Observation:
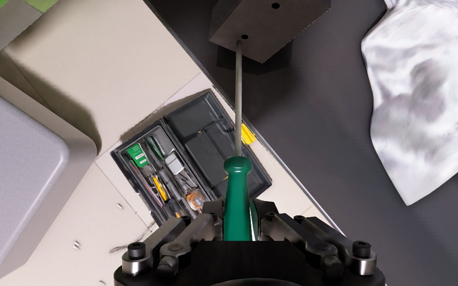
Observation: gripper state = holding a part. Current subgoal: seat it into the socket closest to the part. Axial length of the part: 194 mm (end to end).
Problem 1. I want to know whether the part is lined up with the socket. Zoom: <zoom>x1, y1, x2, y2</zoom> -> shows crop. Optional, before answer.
<zoom>210, 0, 310, 100</zoom>
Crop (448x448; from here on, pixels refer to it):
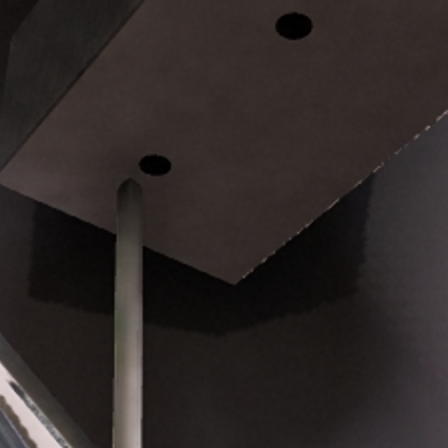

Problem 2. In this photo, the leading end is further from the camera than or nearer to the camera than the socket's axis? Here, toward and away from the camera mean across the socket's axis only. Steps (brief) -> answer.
Leading end at [130, 183], socket at [155, 165]
Gap along the axis ≈ 2.9 mm
Pushed straight in, it lands at [131, 170]
Its miss has a component of 7.8 px further from the camera
Scale that way ≈ 3.66 px/mm
Offset = 7.8 / 3.66 = 2.1 mm
So: Further

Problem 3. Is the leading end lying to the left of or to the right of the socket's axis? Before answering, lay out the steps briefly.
Leading end at [130, 183], socket at [155, 165]
Gap along the axis ≈ 2.9 mm
Pushed straight in, it lands at [131, 170]
Its miss has a component of 23.0 px to the left
Scale that way ≈ 5.68 px/mm
Offset = 23.0 / 5.68 = 4.0 mm
So: Left

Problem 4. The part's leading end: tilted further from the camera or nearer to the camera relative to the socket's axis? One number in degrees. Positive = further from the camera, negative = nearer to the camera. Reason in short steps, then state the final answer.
If it were straight, the part would be seen about 52° from end-on
It's seen about 53° from end-on
Its rear end leans 53 - 52 = 1° further from the camera, so its leading end points nearer to the camera
So: -1

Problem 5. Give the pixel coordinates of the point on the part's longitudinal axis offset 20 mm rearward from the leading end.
[129, 280]

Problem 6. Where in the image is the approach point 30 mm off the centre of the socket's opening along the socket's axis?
[139, 310]

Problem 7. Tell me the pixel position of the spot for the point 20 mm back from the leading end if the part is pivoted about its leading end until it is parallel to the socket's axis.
[119, 279]
